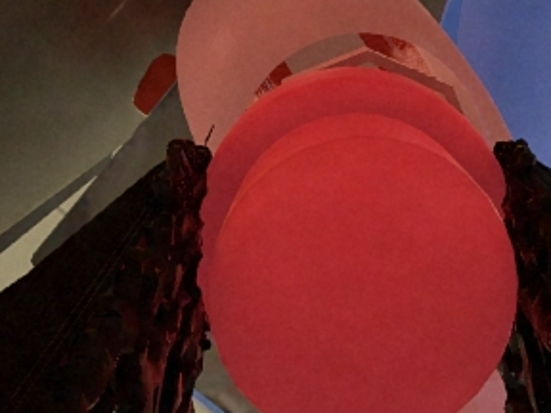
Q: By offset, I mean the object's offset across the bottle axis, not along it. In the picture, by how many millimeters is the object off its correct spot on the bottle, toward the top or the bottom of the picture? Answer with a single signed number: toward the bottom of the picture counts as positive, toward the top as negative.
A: +4.7 mm
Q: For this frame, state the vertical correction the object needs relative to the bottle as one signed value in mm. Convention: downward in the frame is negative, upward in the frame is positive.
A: +4.7 mm
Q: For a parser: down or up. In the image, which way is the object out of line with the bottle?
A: down
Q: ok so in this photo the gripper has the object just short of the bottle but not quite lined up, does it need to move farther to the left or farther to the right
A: farther to the right
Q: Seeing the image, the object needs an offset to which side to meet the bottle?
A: The right
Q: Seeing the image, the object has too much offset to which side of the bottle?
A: The left
